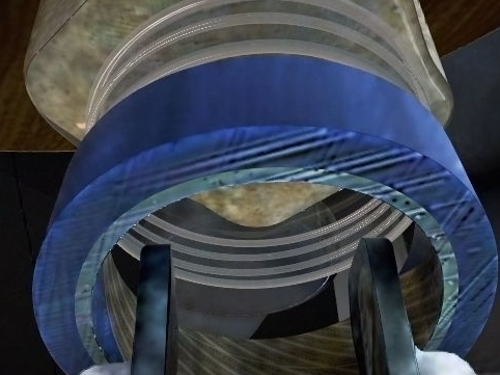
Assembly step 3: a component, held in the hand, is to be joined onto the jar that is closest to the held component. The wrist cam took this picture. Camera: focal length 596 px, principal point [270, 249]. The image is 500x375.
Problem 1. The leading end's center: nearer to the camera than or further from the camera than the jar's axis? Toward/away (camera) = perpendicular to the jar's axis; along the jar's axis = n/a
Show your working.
Leading end at [264, 242], jar at [262, 196]
Gap along the axis ≈ 11.6 mm
Pushed straight on, it lands at [261, 206]
Its miss has a component of 9.9 px further from the camera
Scale that way ≈ 2.56 px/mm
Offset = 9.9 / 2.56 = 3.9 mm
So: further
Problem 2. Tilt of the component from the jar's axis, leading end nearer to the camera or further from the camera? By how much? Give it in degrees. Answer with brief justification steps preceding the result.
If it were straight, the component would be seen about 54° from end-on
It's seen about 43° from end-on
Its back end leans 54 - 43 = 11° nearer to the camera, so its leading end points further from the camera
So: further, 11°
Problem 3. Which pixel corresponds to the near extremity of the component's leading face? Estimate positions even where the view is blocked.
[250, 50]
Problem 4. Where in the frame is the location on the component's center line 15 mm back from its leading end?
[267, 287]
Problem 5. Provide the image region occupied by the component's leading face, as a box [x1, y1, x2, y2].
[59, 55, 462, 362]
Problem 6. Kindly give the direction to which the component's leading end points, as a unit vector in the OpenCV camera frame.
[-0.06, -0.68, 0.73]
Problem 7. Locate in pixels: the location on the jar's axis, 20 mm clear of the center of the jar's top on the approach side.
[266, 262]
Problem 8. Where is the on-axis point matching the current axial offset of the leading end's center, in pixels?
[264, 233]
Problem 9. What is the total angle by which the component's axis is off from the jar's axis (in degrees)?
11°
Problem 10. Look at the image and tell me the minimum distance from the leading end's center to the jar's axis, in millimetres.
3.9 mm
